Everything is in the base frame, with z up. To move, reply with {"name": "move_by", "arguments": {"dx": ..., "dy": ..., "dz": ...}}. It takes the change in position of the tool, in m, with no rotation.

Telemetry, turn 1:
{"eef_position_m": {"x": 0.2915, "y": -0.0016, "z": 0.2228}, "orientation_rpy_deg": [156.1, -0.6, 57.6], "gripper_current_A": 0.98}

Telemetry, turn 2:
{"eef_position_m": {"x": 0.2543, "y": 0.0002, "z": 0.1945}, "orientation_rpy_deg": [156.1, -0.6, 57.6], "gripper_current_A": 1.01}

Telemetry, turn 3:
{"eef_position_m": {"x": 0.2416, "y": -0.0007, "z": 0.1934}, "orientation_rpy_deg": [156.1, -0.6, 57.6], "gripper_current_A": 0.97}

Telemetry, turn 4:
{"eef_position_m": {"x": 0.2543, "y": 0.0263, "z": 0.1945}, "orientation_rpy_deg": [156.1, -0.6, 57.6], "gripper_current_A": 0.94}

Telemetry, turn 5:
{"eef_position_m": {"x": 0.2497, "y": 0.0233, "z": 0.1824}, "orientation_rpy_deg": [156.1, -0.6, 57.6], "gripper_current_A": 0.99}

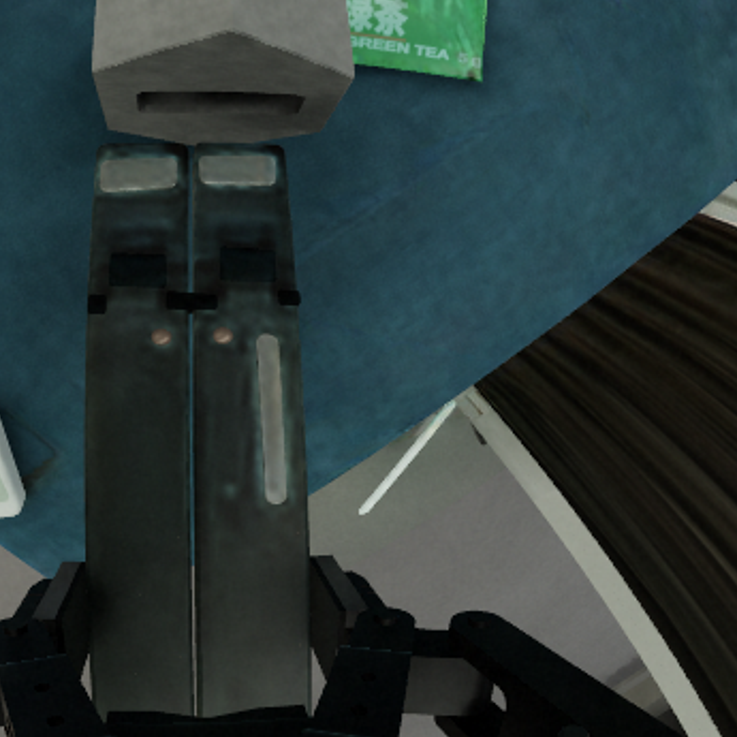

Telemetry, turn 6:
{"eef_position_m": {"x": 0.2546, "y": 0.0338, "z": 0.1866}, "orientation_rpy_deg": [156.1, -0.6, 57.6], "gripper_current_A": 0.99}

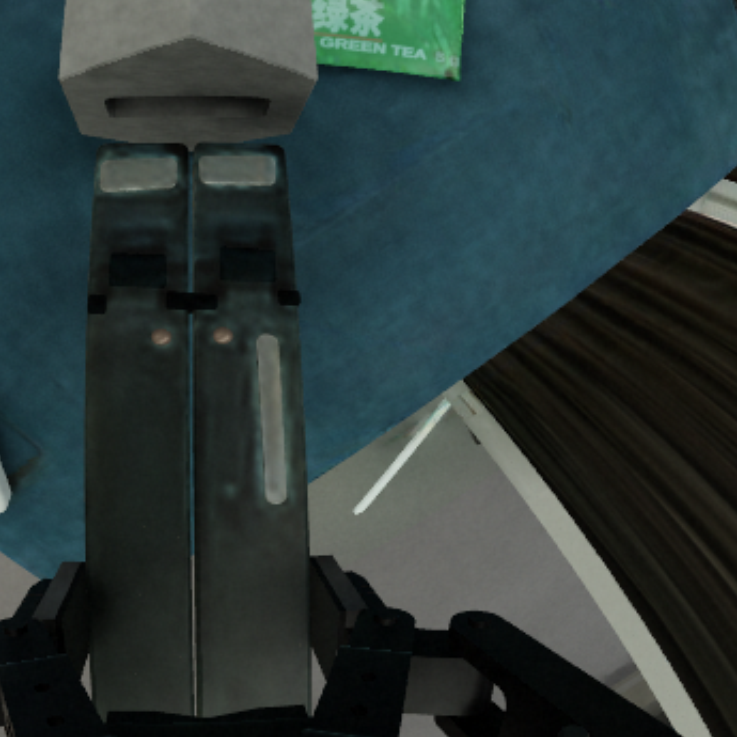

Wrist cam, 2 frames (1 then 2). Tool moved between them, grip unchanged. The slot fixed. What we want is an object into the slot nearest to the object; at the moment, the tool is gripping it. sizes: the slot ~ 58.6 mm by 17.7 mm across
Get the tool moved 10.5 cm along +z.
{"name": "move_by", "arguments": {"dx": 0.0000, "dy": 0.0000, "dz": 0.1050}}
